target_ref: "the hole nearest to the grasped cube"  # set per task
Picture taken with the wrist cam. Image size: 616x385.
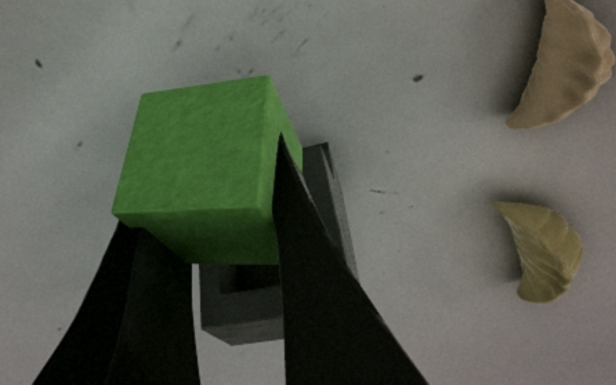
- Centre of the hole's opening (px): [264, 235]
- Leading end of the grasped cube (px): [240, 205]
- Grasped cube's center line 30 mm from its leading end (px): [198, 150]
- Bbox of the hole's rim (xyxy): [214, 180, 325, 295]
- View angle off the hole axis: 26°
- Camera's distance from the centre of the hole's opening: 16.8 cm
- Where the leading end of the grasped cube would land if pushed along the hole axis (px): [275, 249]

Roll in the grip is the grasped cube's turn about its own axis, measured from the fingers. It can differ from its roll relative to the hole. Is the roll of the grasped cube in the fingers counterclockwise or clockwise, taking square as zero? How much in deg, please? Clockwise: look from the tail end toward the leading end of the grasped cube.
Clockwise, 10°

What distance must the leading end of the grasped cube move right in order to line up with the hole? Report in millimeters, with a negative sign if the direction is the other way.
-3.3

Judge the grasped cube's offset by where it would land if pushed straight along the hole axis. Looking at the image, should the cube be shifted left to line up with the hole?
Yes

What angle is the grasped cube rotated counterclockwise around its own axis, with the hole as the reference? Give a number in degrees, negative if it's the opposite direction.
-10

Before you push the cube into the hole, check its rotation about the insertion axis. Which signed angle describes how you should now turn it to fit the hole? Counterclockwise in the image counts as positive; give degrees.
+10°

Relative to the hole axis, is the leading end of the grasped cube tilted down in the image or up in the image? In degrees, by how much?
Down, 1°

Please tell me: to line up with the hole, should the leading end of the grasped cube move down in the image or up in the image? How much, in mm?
Up, 5.0 mm

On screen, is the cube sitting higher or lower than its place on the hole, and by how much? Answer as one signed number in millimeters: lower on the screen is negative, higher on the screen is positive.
-5.0 mm
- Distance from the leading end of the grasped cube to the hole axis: 6.1 mm
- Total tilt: 1°
